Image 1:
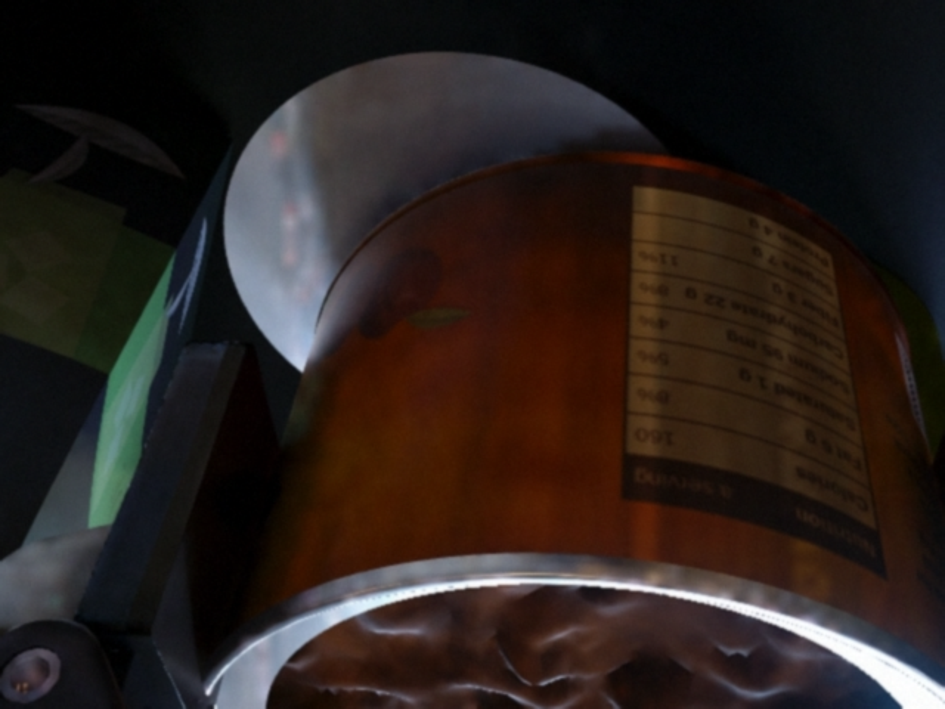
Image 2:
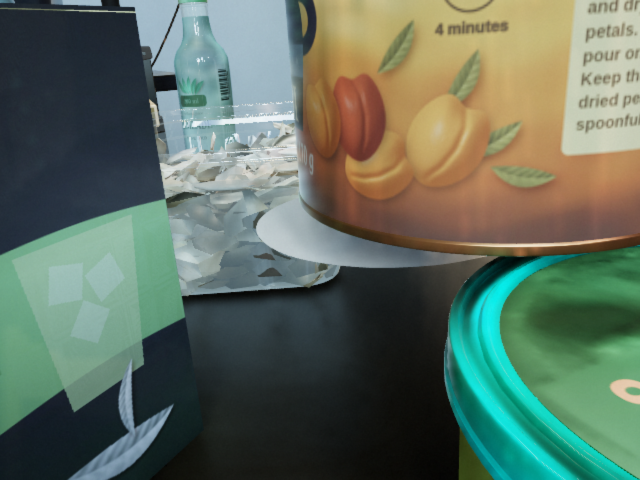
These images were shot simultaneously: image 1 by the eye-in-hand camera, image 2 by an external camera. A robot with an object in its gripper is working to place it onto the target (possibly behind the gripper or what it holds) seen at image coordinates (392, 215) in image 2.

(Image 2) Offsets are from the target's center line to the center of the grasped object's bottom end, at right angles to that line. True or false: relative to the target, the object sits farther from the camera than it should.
False
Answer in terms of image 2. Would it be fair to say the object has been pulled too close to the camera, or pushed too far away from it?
pulled
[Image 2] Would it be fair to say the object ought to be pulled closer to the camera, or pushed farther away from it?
pushed
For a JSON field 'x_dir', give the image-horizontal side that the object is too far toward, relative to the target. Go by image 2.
right
